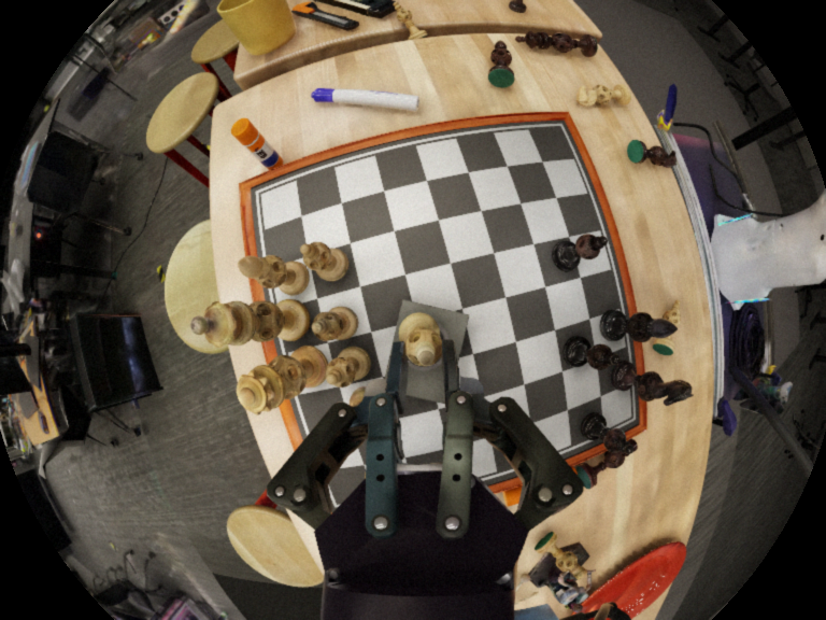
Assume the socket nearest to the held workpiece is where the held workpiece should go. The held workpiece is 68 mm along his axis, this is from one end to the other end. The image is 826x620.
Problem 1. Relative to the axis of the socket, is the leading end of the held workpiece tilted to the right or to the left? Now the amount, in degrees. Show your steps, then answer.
Leading end at (418, 332)
50 mm back along its center line: (425, 350)
If it were straight, that would be at (418, 338)
The difference has a component of 6.5 px to the right
At about 1.87 px/mm, that's 6.5 / 1.87 = 3.5 mm
Its rear end leans asin(3.5 / 50) = 4° that way, so its leading end points to the left
Final answer: Left, 4 degrees
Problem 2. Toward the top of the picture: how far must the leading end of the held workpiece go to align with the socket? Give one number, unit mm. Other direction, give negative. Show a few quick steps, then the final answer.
Leading end at (418, 332), socket at (424, 345)
Gap along the axis ≈ 6.5 mm
Pushed straight in, it lands at (418, 332)
Its miss has a component of 13.1 px toward the top of the picture
Scale that way ≈ 1.38 px/mm
Offset = 13.1 / 1.38 = 9.5 mm
Final answer: -9.5
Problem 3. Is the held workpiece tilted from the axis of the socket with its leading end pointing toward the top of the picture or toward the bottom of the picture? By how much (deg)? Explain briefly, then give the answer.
Leading end at (418, 332)
50 mm back along its center line: (425, 350)
If it were straight, that would be at (418, 338)
The difference has a component of 12.2 px toward the bottom of the picture
At about 1.86 px/mm, that's 12.2 / 1.86 = 6.6 mm
Its rear end leans asin(6.6 / 50) = 8° that way, so its leading end points toward the top of the picture
Final answer: Up, 8 degrees
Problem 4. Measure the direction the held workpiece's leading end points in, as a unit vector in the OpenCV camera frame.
[-0.05, -0.12, 0.99]
